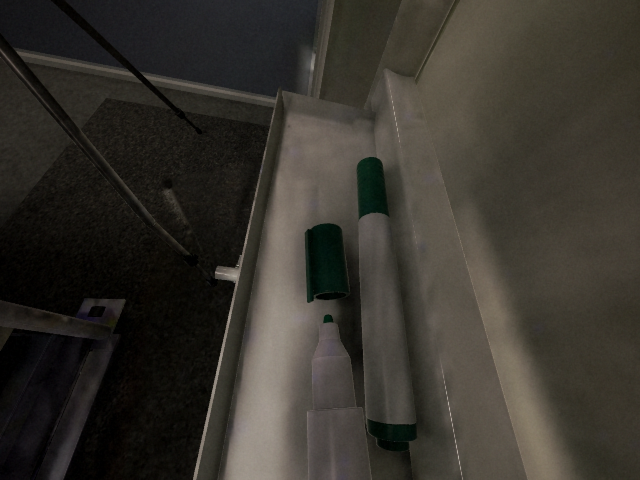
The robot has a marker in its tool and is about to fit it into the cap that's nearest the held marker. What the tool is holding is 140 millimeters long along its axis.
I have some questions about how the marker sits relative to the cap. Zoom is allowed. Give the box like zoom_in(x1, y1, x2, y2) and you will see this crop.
zoom_in(240, 260, 420, 440)
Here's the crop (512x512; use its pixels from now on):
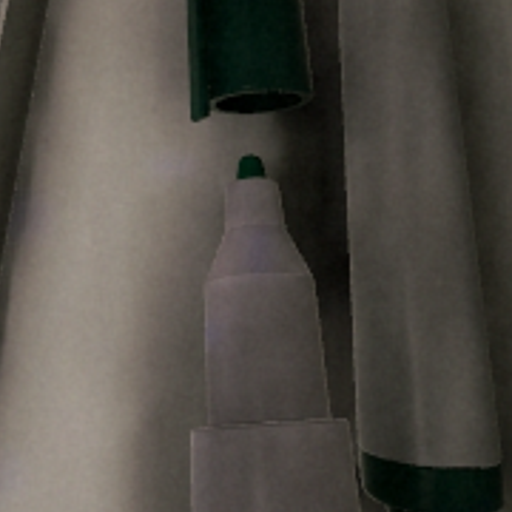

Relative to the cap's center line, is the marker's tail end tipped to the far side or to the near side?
near side

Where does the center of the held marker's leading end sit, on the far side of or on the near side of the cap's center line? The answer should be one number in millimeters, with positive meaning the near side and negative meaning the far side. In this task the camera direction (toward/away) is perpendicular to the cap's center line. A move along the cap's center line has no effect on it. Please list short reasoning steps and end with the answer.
Leading end at [249, 155], cap at [258, 102]
Gap along the axis ≈ 9.2 mm
Pushed straight in, it lands at [244, 90]
Its miss has a component of 13.2 px to the near side
Scale that way ≈ 1.52 px/mm
Offset = 13.2 / 1.52 = 8.7 mm
Answer: 8.7

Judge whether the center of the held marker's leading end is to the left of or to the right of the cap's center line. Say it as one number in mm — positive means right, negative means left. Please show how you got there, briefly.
Leading end at [249, 155], cap at [258, 102]
Gap along the axis ≈ 9.2 mm
Pushed straight in, it lands at [244, 90]
Its miss has a component of 12.7 px left
Scale that way ≈ 6.58 px/mm
Offset = 12.7 / 6.58 = 1.9 mm
Answer: -1.9
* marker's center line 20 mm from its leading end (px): [261, 320]
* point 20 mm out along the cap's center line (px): [270, 242]
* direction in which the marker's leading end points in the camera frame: [-0.05, -0.79, 0.61]
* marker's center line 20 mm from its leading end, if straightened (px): [262, 321]
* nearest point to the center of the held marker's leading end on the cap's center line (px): [263, 163]
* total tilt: 11°
